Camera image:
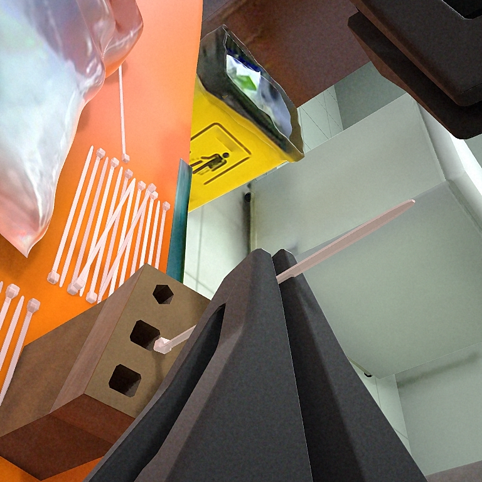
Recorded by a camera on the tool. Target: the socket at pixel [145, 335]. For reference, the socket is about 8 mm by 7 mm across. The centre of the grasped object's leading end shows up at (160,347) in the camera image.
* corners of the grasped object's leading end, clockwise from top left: (154,340), (167,344), (165,355), (152,350)
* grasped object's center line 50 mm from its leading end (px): (250,293)
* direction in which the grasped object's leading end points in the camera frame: [-0.50, 0.38, 0.78]
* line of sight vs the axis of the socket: 26 degrees
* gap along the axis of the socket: 1 mm
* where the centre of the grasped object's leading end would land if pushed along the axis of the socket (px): (158,348)
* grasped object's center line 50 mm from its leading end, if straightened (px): (252,293)
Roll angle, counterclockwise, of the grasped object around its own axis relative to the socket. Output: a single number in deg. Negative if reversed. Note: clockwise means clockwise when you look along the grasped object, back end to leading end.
8
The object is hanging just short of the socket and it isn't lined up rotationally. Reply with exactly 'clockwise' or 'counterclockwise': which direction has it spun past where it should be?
counterclockwise
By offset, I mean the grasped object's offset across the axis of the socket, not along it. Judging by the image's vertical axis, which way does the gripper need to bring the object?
Up
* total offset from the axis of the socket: 5 mm
